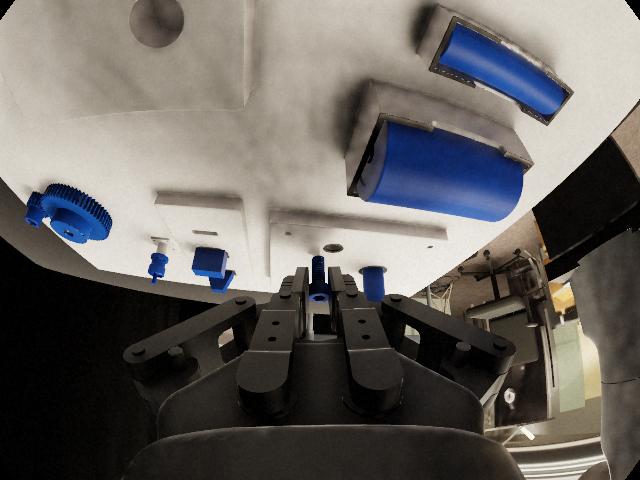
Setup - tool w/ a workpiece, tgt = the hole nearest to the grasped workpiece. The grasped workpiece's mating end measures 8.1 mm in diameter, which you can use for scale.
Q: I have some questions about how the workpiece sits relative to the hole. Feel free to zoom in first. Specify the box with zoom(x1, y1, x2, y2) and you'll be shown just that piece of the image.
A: zoom(280, 220, 380, 320)
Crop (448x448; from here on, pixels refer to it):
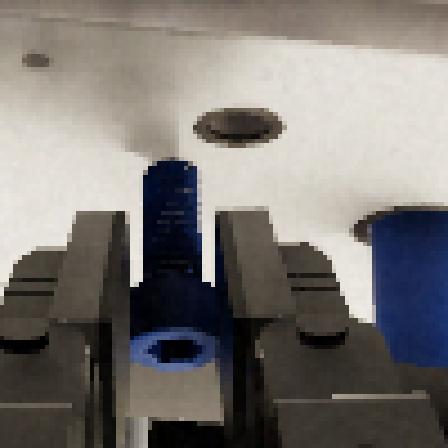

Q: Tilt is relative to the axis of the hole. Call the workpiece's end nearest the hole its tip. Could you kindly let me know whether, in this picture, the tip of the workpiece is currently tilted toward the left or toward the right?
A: The tip is tilted toward the left.

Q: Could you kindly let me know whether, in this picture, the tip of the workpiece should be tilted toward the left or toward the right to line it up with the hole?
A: The tip should be tilted toward the right.

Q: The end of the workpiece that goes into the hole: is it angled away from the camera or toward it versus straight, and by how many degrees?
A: Away from the camera, 11°

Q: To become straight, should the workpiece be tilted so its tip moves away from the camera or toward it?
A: It should be tilted so its tip moves toward the camera.

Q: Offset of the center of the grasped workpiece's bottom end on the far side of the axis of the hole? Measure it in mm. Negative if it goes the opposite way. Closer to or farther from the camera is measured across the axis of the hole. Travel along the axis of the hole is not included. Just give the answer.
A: 8.0

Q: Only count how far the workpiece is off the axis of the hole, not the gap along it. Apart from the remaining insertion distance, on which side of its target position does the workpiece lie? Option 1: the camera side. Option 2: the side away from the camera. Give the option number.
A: 2
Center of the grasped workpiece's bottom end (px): (170, 172)
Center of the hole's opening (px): (239, 127)
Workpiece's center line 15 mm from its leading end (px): (172, 263)
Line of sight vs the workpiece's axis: 55 degrees
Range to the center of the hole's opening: 16.6 cm
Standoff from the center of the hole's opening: 3.3 mm
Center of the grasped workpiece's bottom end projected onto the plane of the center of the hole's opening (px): (171, 152)
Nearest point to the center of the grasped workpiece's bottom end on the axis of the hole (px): (239, 149)
